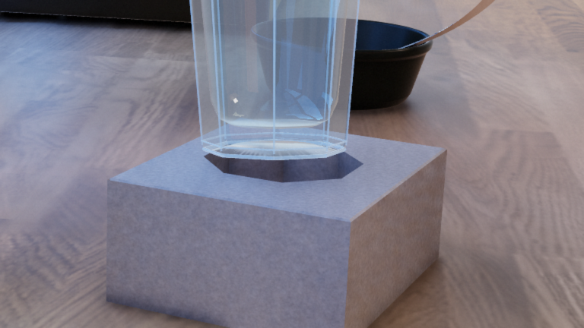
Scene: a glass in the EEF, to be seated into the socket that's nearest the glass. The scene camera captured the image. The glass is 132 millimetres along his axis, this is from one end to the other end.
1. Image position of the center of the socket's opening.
(283, 160)
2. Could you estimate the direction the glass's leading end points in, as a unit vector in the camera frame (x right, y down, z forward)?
[-0.01, 0.99, 0.14]
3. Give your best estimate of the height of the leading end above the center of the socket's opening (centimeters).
0.41
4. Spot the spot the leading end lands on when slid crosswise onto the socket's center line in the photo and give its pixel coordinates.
(284, 150)
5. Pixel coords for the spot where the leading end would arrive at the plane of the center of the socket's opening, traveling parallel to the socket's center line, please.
(273, 160)
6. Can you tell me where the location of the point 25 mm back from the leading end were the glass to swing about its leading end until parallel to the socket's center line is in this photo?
(276, 94)
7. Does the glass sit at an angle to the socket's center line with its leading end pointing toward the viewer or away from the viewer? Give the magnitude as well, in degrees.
7.4° toward
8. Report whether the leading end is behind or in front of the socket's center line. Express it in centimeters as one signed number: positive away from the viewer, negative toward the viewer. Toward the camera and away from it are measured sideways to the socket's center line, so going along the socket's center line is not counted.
-0.20
